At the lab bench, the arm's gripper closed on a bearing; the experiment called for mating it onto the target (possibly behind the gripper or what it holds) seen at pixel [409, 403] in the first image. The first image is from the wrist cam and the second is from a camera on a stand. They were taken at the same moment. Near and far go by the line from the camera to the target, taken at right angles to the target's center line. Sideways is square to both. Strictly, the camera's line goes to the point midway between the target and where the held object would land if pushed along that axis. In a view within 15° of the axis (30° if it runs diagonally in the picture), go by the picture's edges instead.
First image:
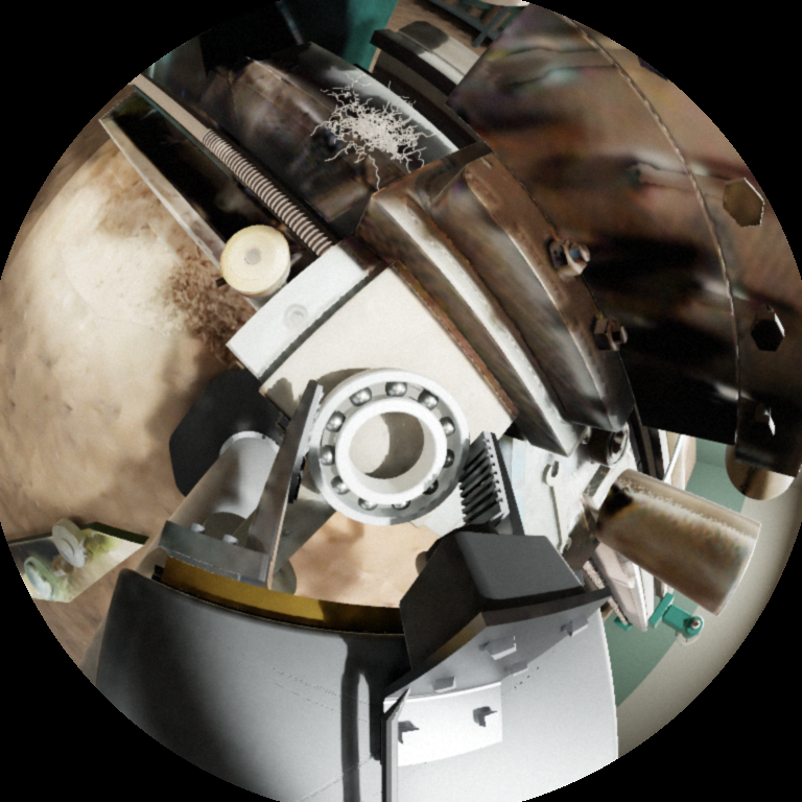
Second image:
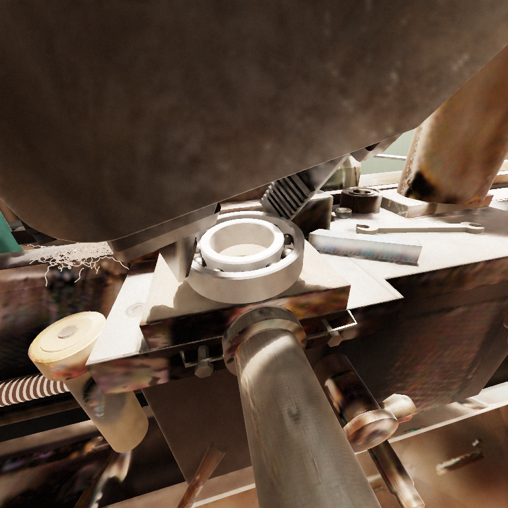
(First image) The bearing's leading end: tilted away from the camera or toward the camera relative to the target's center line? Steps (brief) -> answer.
Leading end at (386, 442)
10 mm back along its center line: (390, 450)
If it were straight, that would be at (392, 448)
The difference has a component of 1.1 px toward the camera
At about 2.12 px/mm, that's 1.1 / 2.12 = 0.5 mm
Its back end leans asin(0.5 / 10) = 3° that way, so its leading end points away from the camera
=> Away
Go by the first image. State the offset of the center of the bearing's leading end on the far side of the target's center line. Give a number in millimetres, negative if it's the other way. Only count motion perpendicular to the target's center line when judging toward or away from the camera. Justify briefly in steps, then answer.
The first image: leading end at (386, 442), target at (409, 403)
The second image: leading end at (244, 261), target at (239, 260)
Let g be the gap along the axis, d the offset away from the first image's camera, and s the offset downward in the first image
s ≈ 22.3 mm
In the first image it looks -4.2 mm out along the axis: 0.37 g + 0.91 d - 0.19 s = -4.2
In the second image it looks -0.7 mm out along the axis: 0.86 g + 0.18 d - 0.47 s = -0.7
Solving: g = 12.4 mm, d = -5.0 mm
=> -5.0
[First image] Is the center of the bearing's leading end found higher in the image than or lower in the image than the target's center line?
Lower
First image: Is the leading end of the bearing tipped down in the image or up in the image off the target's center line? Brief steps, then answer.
Leading end at (386, 442)
10 mm back along its center line: (390, 450)
If it were straight, that would be at (392, 448)
The difference has a component of 2.2 px down in the image
At about 2.28 px/mm, that's 2.2 / 2.28 = 1.0 mm
Its back end leans asin(1.0 / 10) = 6° that way, so its leading end points up in the image
=> Up
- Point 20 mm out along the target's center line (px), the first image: (425, 409)
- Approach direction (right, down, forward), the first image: [-0.32, -0.12, 0.94]
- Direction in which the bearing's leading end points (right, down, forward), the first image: [-0.23, -0.17, 0.96]
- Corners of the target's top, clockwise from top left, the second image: (161, 243), (292, 225), (353, 284), (137, 326)
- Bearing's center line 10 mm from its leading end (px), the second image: (242, 247)
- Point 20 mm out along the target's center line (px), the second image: (236, 235)
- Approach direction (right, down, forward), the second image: [0.05, 0.87, 0.48]
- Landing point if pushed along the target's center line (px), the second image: (245, 278)
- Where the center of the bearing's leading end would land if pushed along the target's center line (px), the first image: (379, 436)
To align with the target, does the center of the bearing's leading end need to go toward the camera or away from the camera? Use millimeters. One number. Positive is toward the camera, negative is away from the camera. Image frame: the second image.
-22.7
